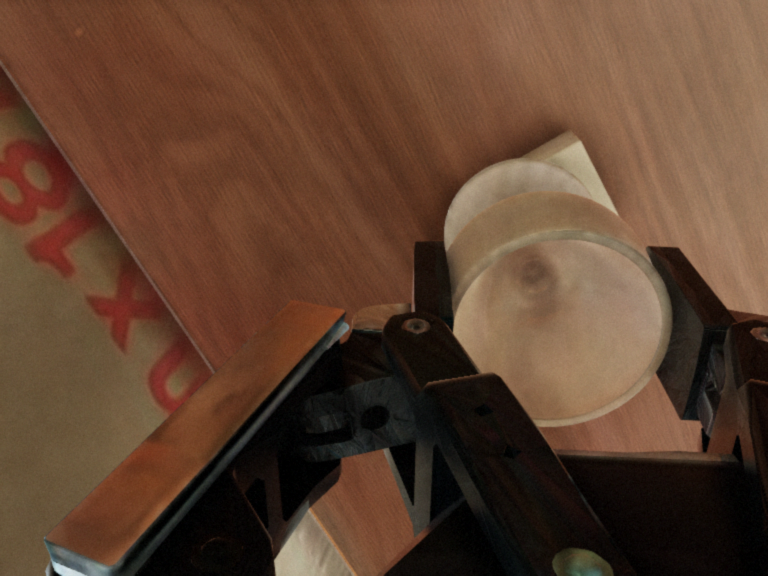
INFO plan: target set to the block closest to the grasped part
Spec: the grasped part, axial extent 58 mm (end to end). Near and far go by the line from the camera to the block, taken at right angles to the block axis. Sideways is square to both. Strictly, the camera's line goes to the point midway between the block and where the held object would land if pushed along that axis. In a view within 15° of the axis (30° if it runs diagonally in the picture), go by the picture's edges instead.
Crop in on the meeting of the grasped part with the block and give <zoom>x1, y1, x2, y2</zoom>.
<zoom>310, 0, 710, 400</zoom>
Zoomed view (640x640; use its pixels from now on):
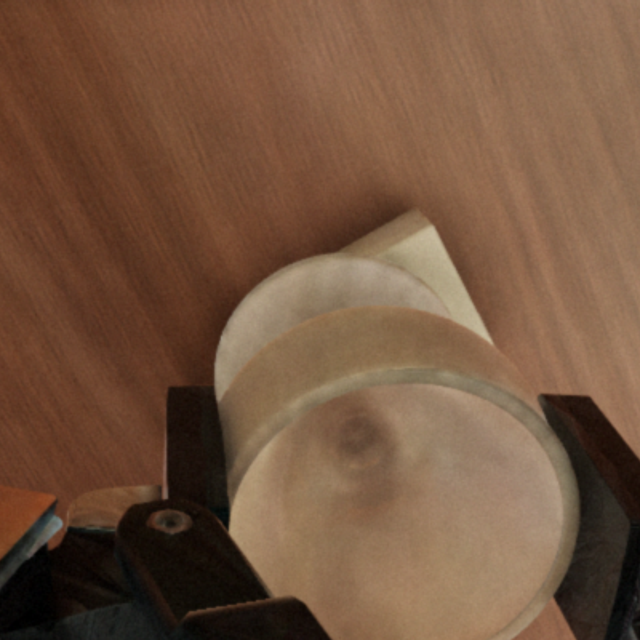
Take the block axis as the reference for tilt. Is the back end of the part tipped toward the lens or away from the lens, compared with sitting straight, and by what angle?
Away from the lens, 2°
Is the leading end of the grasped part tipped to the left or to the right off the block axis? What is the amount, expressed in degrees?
Right, 2°
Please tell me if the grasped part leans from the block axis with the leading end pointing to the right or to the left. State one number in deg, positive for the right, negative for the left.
+2
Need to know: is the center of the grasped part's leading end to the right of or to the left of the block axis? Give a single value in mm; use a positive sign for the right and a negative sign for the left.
-10.9
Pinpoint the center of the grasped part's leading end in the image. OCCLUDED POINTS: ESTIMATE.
[335, 368]
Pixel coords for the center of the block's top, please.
[393, 338]
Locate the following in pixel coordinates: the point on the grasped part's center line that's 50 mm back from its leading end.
[384, 509]
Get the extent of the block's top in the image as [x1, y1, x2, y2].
[277, 222, 506, 445]
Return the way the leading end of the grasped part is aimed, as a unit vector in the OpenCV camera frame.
[0.04, -0.45, 0.89]
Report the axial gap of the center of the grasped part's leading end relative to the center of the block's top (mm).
3.6 mm
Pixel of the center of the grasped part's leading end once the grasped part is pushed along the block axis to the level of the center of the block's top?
[332, 361]
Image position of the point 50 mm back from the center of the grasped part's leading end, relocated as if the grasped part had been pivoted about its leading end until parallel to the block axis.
[389, 492]
